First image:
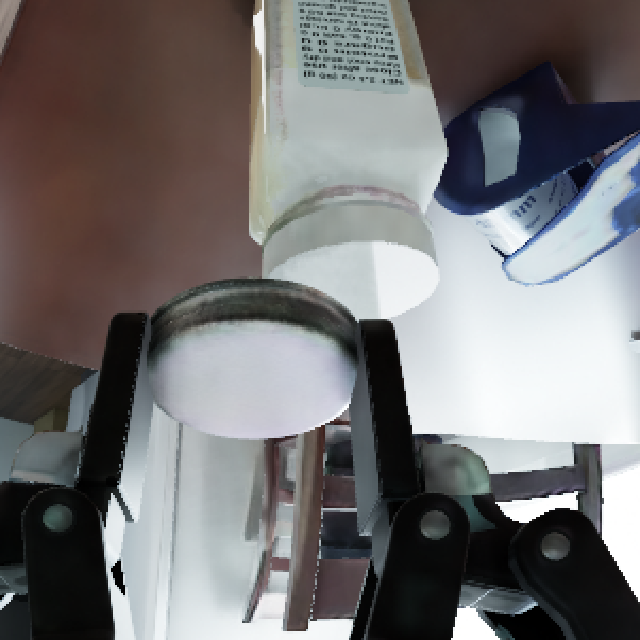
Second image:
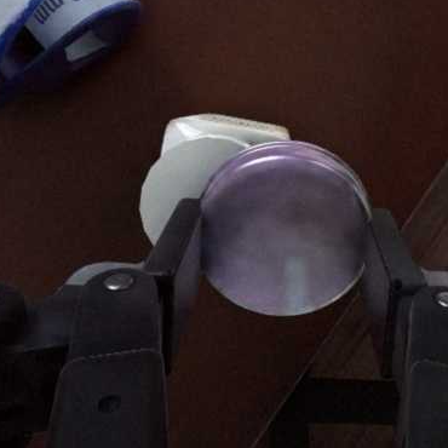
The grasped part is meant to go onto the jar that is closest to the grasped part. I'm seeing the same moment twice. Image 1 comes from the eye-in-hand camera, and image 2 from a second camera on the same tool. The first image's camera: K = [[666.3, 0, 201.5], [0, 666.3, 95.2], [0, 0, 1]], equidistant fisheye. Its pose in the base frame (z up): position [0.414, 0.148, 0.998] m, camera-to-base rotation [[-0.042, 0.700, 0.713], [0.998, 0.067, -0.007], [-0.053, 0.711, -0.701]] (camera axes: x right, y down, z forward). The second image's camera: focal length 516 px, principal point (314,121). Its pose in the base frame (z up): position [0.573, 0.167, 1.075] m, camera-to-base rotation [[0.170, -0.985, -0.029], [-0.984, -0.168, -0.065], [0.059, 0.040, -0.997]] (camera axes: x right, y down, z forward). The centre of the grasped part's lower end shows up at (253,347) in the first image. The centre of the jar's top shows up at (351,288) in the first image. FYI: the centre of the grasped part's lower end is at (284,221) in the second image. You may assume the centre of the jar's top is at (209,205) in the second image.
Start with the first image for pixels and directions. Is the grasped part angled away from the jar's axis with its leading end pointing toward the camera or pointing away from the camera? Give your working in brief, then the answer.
If it were straight, the grasped part would be seen about 67° from end-on
It's seen about 54° from end-on
Its rear end leans 67 - 54 = 13° toward the camera, so its leading end points away from the camera
So: Away
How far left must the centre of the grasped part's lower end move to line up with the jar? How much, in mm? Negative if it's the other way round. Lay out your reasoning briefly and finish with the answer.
Leading end at (253,347), jar at (351,288)
Gap along the axis ≈ 13.5 mm
Pushed straight on, it lands at (253,289)
Its miss has a component of 97.6 px left
Scale that way ≈ 4.64 px/mm
Offset = 97.6 / 4.64 = 21.0 mm
So: -21.0
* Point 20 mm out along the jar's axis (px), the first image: (357,374)
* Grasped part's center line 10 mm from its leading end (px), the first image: (251,387)
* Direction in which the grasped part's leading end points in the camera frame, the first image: [0.08, -0.53, 0.84]
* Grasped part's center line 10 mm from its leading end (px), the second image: (284,239)
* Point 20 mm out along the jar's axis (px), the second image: (197,222)
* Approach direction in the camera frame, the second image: [-0.06, -0.04, 1.00]
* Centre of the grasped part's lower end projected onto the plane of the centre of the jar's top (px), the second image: (284,209)
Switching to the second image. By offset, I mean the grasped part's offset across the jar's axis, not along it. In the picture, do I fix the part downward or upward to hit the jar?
Fix it upward in the picture.
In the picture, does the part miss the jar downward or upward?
It misses downward in the picture.
